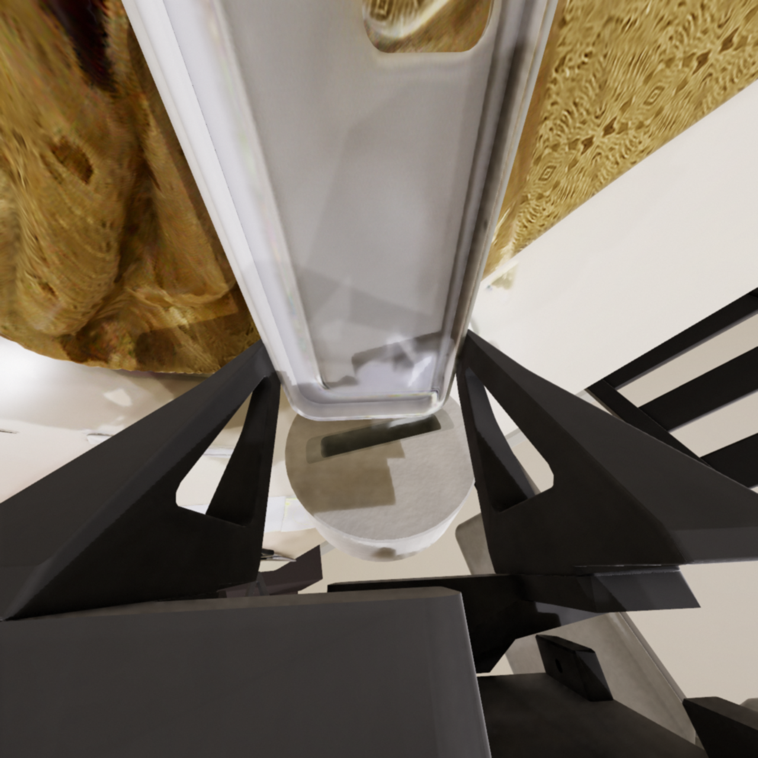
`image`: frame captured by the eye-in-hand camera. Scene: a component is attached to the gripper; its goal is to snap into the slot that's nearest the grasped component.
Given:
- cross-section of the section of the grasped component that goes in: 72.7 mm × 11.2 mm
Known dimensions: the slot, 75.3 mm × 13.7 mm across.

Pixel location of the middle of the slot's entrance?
(381, 433)
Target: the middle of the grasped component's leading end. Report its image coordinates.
(371, 411)
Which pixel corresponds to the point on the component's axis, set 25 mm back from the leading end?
(368, 376)
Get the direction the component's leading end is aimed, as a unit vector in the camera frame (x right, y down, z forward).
[0.01, 0.71, 0.70]
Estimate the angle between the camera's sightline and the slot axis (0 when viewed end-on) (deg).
33
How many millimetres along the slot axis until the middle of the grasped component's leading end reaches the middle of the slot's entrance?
32.9 mm
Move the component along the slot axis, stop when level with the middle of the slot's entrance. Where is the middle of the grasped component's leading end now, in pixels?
(372, 446)
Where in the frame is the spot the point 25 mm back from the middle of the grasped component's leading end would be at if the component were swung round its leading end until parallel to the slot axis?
(369, 376)
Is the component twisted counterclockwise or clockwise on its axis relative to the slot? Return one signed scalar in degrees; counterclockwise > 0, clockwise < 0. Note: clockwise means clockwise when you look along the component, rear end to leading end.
-13
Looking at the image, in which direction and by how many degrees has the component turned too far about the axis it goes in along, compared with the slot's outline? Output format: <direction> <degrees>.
clockwise 13
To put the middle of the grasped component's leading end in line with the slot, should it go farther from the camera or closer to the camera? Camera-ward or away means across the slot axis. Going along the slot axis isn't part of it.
farther
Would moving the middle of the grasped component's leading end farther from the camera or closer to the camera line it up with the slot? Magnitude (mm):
8.7 mm farther
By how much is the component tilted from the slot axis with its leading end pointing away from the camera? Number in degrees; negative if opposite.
0
